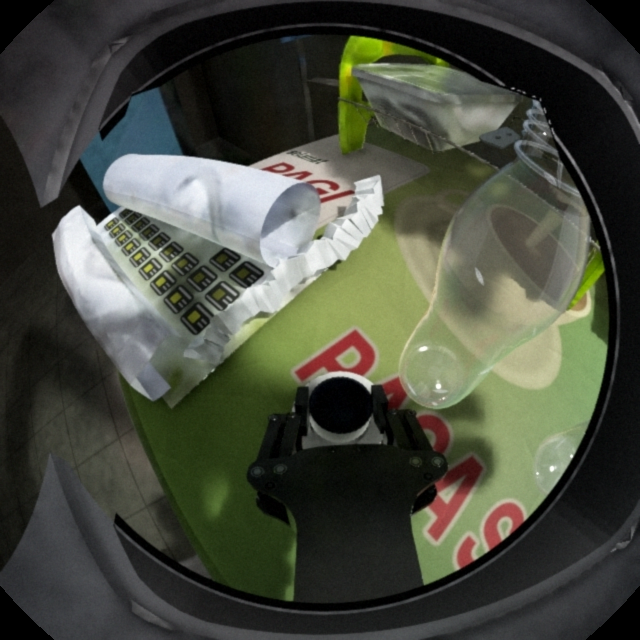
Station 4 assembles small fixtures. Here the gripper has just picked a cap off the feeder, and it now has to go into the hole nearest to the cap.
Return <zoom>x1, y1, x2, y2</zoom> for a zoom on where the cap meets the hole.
<zoom>260, 370, 390, 500</zoom>
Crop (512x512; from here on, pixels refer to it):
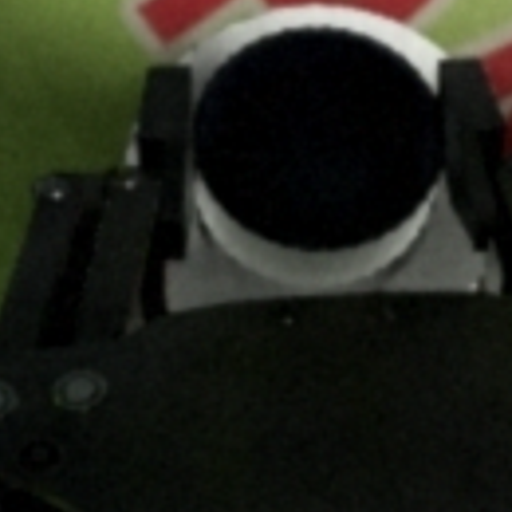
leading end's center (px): x=313, y=179
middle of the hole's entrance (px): x=314, y=182
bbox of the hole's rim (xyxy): [189, 66, 438, 304]
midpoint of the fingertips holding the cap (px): x=316, y=109
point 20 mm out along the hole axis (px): x=315, y=155
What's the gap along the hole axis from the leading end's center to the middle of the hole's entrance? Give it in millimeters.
Hard to tell when looking along the axis: about 0 to 21 mm. A side view would help.
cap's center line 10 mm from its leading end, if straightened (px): x=313, y=166
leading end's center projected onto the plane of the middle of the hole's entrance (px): x=313, y=186
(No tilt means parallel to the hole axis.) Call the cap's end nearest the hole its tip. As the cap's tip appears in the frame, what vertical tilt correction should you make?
Tip tilted up
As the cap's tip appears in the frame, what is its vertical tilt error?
Tip tilted down
